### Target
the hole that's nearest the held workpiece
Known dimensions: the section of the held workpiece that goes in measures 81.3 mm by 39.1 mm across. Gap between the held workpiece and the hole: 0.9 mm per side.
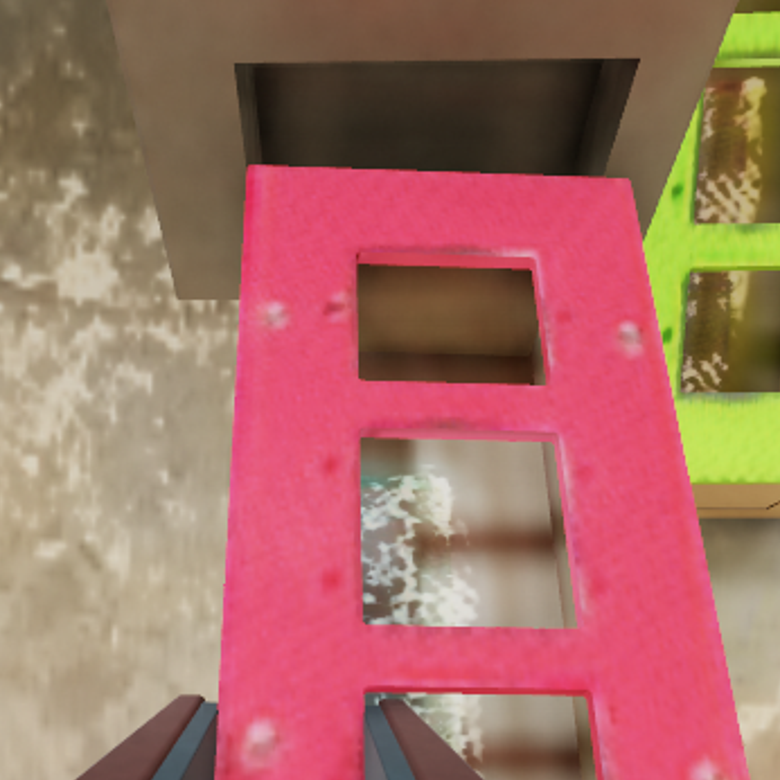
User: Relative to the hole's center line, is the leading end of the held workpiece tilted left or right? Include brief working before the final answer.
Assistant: Leading end at (424, 270)
50 mm back along its center line: (433, 434)
If it were straight, that would be at (424, 442)
The difference has a component of 9.8 px right
At about 4.65 px/mm, that's 9.8 / 4.65 = 2.1 mm
Its tail end leans asin(2.1 / 50) = 2° that way, so its leading end points left
=> left
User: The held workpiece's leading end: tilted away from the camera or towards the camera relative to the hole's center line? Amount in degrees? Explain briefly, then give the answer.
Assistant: If it were straight, the held workpiece would be seen about 36° from end-on
It's seen about 34° from end-on
Its tail end leans 36 - 34 = 2° towards the camera, so its leading end points away from the camera
=> 2° away
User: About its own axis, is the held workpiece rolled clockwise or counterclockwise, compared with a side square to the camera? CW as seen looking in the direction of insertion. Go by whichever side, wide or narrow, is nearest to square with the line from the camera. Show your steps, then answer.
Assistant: Across its leading end, its midline runs from (253, 265) to (592, 275)
Square to the camera, that would run from (260, 305) to (604, 232)
So it's rolled about 13° clockwise
=> clockwise
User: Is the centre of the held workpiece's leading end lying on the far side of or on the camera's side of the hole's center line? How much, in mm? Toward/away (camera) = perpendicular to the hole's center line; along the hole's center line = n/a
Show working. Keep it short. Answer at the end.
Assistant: Leading end at (424, 270), hole at (423, 177)
Gap along the axis ≈ 17.7 mm
Pushed straight in, it lands at (424, 216)
Its miss has a component of 39.1 px away from the camera
Scale that way ≈ 4.74 px/mm
Offset = 39.1 / 4.74 = 8.2 mm
=> 8.2 mm to the far side
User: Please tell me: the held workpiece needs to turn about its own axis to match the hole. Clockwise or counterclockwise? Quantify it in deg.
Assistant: 3° counterclockwise
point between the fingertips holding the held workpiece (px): (291, 763)
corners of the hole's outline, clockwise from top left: (233, 63), (640, 57), (574, 267), (257, 268)
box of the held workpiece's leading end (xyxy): [247, 165, 629, 353]
